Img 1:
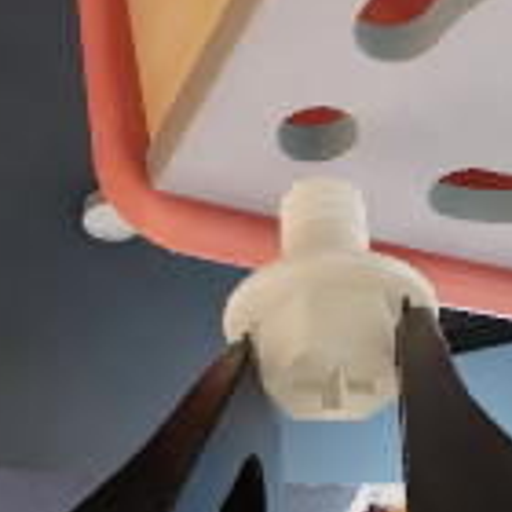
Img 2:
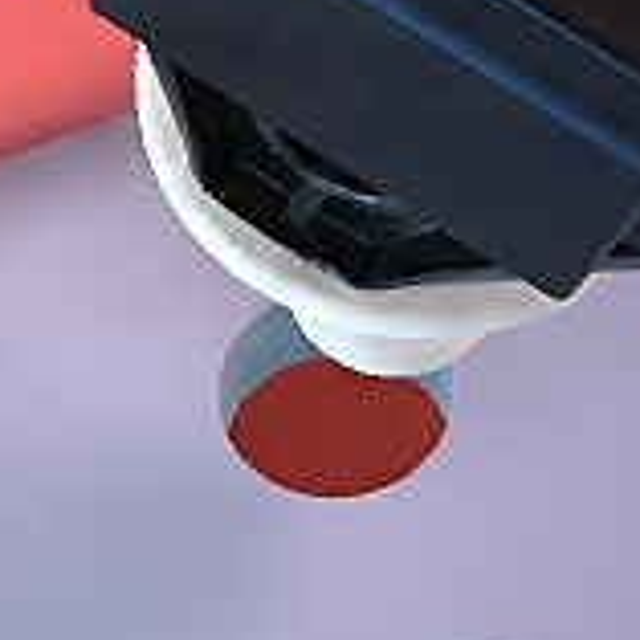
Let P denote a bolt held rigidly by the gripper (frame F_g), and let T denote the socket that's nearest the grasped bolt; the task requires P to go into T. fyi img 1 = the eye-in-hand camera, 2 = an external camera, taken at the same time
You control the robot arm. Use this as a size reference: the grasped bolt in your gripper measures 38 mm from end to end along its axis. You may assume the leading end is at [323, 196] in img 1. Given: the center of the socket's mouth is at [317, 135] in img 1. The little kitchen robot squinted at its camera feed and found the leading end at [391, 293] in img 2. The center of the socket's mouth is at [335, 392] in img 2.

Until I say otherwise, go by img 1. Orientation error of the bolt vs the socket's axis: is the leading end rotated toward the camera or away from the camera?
away

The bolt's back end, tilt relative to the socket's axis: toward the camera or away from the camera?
toward

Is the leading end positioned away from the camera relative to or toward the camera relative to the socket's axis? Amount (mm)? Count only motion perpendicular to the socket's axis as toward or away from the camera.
toward, 4.9 mm

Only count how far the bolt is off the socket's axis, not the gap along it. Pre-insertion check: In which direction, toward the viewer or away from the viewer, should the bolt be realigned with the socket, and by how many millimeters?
Away from the viewer, 4.9 mm

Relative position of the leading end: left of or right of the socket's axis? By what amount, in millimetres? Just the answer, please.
left, 0.3 mm

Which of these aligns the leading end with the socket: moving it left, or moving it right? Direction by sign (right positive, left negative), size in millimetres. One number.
+0.3

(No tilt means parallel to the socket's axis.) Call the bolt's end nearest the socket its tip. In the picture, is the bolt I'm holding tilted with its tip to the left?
No

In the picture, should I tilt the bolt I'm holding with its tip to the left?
Yes
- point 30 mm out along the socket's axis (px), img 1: [333, 269]
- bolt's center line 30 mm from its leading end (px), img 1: [335, 340]
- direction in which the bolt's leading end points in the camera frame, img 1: [-0.04, -0.65, 0.76]
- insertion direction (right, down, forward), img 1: [-0.08, -0.71, 0.70]
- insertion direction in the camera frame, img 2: [0.09, 0.48, 0.87]
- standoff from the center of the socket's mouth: 18.2 mm
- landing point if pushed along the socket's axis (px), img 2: [397, 428]
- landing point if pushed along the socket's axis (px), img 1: [313, 118]

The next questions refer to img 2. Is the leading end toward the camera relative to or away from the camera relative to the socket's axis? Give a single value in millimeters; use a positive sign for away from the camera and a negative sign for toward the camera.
-2.9
